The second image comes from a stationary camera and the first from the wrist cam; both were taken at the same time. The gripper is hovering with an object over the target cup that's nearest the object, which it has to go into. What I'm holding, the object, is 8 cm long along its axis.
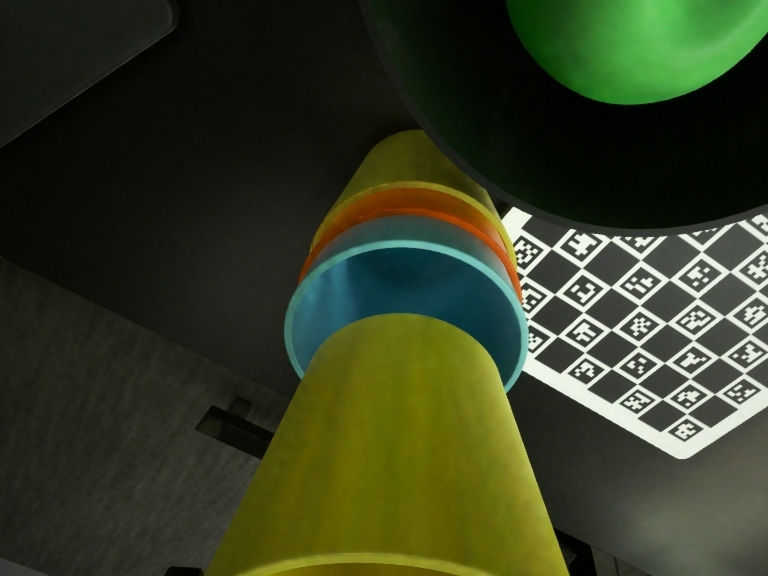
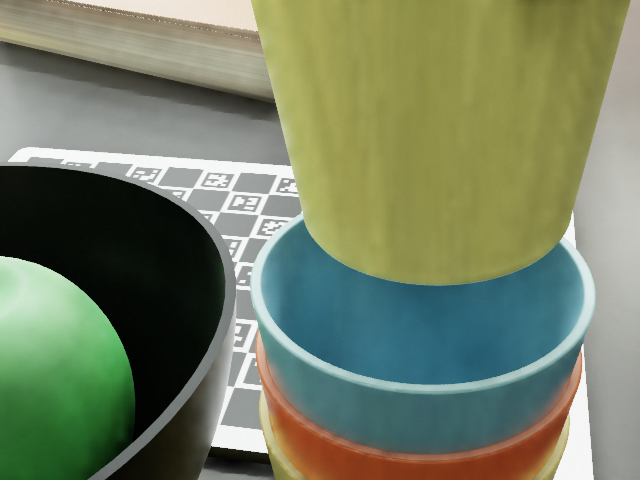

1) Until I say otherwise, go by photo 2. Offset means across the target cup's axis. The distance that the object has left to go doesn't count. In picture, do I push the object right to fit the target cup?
No
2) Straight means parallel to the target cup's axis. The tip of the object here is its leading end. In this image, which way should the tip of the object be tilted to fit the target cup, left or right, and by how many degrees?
Left, 2 degrees
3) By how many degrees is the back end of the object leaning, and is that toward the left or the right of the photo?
2°, toward the left.
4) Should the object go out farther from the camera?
No
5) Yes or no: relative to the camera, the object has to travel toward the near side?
Yes
